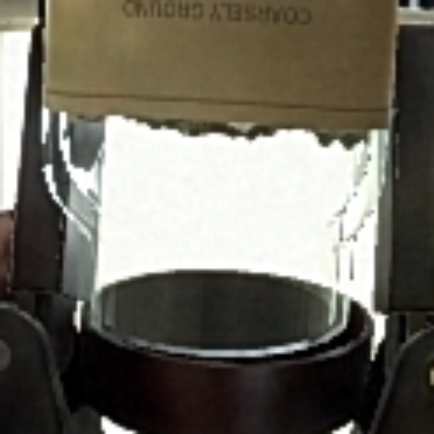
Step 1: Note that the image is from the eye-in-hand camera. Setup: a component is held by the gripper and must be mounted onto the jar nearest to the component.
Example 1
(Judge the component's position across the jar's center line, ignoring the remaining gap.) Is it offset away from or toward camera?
Away

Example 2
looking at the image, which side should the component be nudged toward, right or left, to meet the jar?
left
